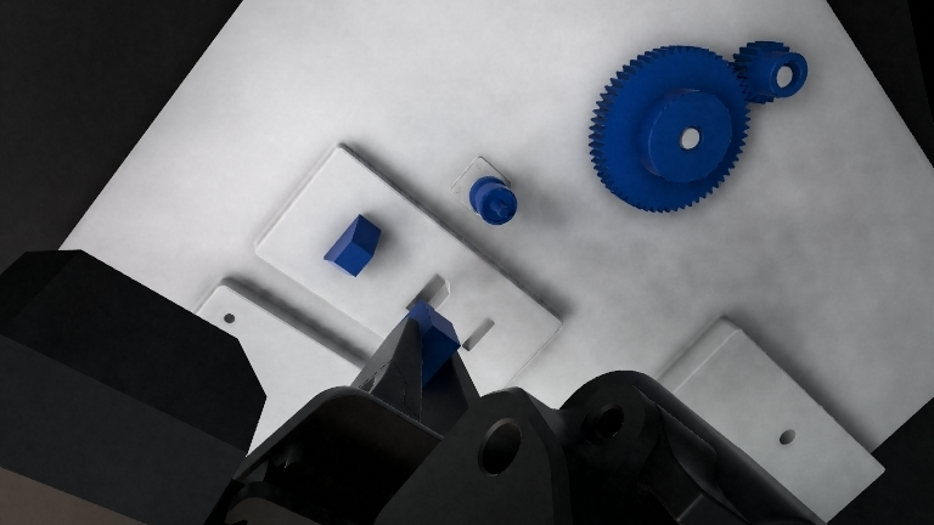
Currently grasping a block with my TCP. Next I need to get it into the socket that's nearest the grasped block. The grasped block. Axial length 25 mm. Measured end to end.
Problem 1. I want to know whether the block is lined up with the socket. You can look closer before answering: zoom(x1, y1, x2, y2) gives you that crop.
zoom(340, 250, 470, 380)
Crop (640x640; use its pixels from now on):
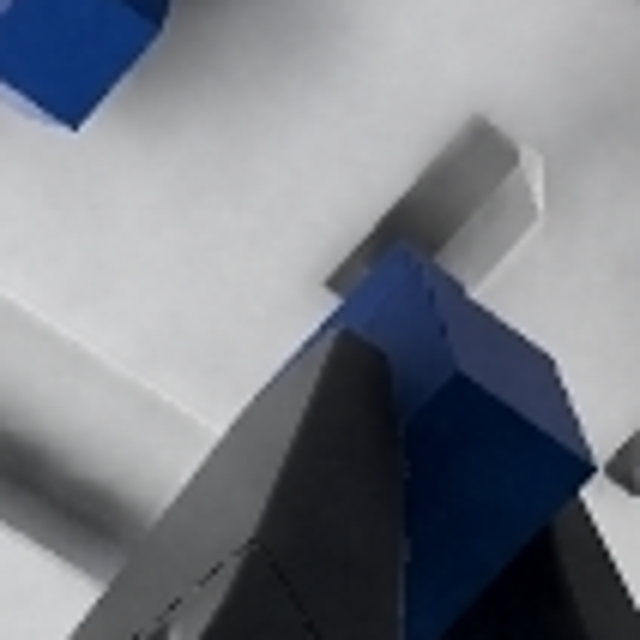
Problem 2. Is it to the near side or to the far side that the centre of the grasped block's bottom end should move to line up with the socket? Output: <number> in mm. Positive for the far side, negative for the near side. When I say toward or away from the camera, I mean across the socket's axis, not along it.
3
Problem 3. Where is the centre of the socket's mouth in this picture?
[447, 233]
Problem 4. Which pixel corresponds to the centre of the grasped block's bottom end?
[367, 351]
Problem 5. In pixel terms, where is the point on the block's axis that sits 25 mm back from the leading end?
[419, 533]
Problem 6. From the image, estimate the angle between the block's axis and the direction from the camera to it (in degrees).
29°
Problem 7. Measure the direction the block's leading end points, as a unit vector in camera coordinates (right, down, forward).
[-0.22, -0.38, 0.90]
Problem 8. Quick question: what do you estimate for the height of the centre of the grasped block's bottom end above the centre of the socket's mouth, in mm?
19 mm
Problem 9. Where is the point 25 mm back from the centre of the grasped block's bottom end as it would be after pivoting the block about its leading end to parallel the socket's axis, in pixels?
[414, 531]
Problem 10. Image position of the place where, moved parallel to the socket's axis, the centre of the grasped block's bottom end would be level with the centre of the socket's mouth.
[337, 236]
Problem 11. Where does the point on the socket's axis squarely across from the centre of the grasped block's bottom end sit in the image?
[486, 347]
